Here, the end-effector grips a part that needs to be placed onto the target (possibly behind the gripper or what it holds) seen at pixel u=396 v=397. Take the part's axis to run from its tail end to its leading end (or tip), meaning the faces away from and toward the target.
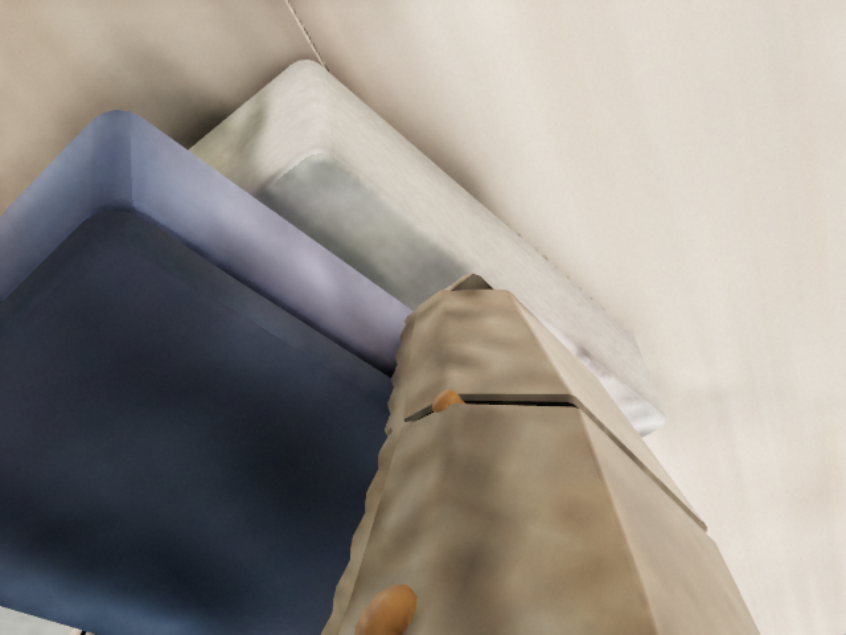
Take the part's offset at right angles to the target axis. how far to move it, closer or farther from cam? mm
farther, 9.1 mm
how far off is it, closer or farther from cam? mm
closer, 9.1 mm
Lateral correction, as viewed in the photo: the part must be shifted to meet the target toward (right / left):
Right
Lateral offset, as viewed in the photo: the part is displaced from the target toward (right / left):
Left
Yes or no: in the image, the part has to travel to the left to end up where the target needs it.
No
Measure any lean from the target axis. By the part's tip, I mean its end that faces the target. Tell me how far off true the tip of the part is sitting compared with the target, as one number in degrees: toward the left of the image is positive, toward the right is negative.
4.4°
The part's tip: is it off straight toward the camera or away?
Away, by 5.9°.
